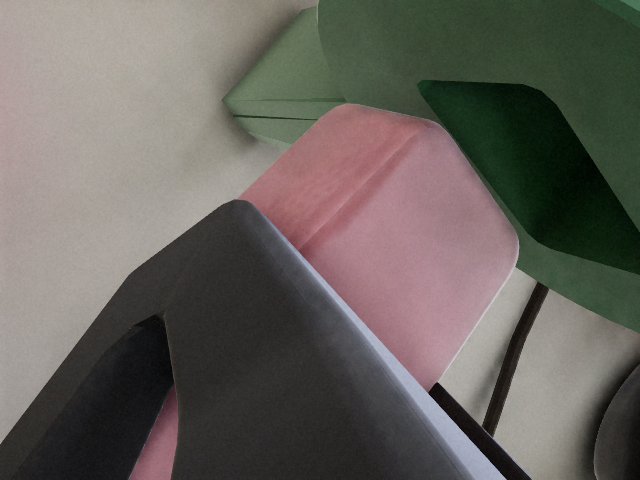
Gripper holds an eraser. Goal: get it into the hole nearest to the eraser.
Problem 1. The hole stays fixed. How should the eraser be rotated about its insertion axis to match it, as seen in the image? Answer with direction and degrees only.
counterclockwise 5 degrees

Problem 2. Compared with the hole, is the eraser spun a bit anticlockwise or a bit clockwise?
clockwise

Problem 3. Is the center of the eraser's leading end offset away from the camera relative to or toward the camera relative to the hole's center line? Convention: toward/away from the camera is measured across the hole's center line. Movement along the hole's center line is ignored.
Away

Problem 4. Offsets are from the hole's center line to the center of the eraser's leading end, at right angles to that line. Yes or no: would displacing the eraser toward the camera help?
Yes

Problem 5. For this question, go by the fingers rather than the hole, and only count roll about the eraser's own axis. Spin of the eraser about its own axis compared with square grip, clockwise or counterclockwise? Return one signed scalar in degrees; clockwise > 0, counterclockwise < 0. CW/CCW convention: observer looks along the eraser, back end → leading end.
5

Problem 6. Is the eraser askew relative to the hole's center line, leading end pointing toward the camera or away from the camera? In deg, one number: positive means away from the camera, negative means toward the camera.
-1

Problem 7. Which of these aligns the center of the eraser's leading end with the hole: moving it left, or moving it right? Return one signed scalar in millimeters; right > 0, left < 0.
9.0

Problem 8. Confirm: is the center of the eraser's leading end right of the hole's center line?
No
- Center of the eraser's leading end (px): x=439, y=165
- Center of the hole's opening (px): x=539, y=180
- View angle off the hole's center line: 67°
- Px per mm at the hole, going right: 10.1
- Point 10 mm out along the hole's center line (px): x=480, y=256
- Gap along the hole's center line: 3.7 mm
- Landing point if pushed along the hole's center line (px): x=460, y=139
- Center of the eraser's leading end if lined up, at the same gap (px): x=517, y=207
